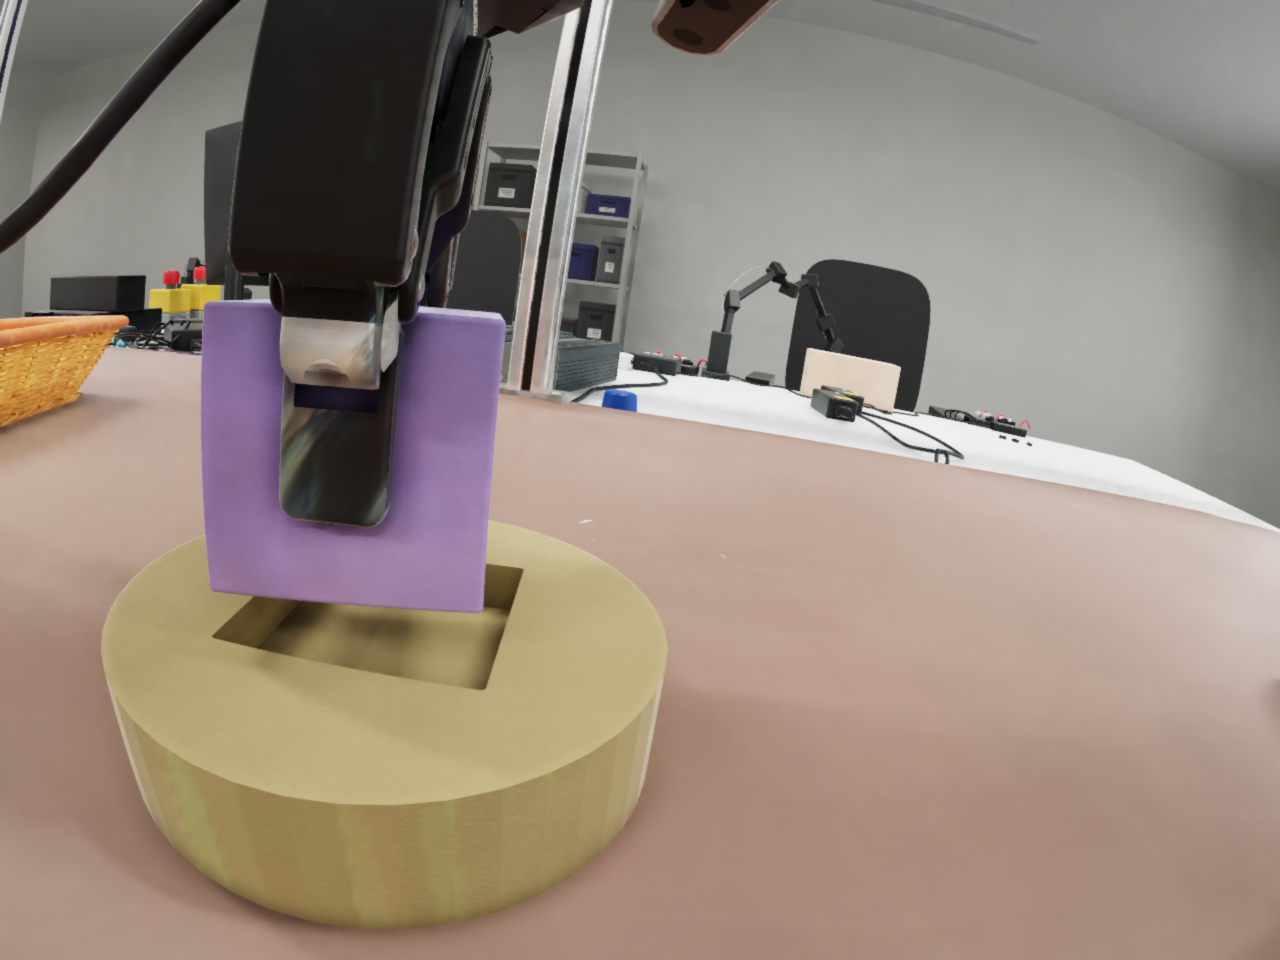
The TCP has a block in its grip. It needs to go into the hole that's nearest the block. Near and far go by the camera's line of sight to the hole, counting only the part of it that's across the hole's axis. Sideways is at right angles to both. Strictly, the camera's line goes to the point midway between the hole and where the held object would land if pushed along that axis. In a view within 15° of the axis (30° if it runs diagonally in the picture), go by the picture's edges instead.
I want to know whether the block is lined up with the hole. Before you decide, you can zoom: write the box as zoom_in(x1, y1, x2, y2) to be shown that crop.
zoom_in(0, 310, 580, 890)
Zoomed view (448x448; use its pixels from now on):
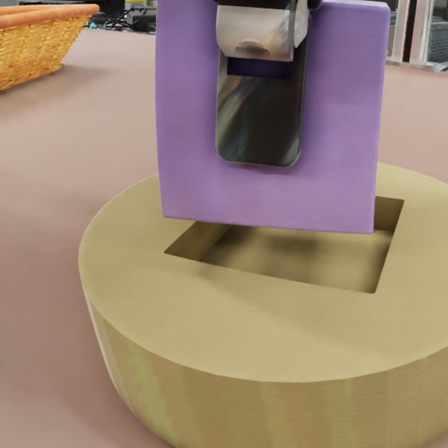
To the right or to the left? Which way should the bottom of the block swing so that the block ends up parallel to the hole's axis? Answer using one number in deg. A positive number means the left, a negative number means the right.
0
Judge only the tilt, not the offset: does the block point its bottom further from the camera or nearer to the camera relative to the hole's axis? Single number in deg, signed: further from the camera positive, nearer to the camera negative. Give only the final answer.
-1
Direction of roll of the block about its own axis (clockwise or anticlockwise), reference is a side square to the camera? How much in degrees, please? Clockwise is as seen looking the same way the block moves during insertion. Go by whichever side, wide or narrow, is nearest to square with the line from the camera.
clockwise, 10°
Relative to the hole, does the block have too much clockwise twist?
No.
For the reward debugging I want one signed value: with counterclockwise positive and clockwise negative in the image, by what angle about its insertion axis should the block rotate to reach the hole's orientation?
-11°
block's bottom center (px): (280, 187)
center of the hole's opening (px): (295, 224)
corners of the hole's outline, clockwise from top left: (162, 252), (245, 176), (404, 199), (374, 294)
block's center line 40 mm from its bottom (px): (284, 64)
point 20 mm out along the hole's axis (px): (295, 168)
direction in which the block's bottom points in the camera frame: [-0.13, 0.96, 0.24]
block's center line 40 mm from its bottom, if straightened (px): (283, 65)
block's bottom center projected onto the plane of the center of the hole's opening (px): (281, 223)
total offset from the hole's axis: 5 mm
